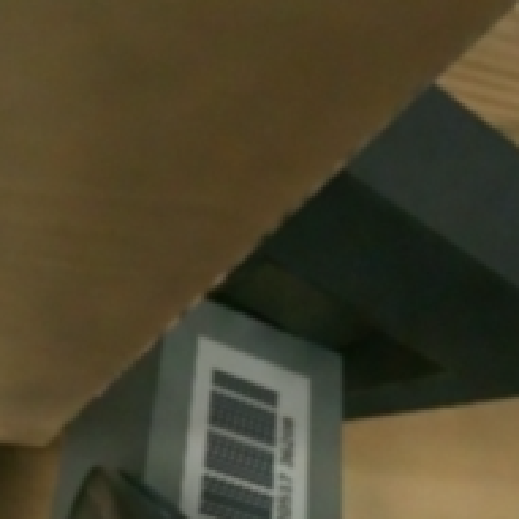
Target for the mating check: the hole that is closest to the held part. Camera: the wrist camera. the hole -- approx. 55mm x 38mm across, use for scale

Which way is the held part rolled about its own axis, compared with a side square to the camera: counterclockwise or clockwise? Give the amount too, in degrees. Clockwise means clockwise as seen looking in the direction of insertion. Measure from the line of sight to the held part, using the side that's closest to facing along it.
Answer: clockwise, 24°
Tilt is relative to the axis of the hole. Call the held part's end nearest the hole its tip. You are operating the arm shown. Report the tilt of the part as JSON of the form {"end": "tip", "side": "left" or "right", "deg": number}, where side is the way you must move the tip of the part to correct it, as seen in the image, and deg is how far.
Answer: {"end": "tip", "side": "right", "deg": 15}
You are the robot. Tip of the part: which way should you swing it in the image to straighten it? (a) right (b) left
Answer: a
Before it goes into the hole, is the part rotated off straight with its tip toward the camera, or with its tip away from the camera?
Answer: It's rotated with its tip away from the camera.
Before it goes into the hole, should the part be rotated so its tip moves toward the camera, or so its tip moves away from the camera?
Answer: It should be rotated so its tip moves toward the camera.
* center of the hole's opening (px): [289, 345]
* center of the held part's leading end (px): [193, 391]
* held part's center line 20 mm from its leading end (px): [183, 479]
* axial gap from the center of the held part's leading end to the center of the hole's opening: 16 mm
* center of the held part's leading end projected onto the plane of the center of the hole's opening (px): [225, 318]
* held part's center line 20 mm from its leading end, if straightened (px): [152, 483]
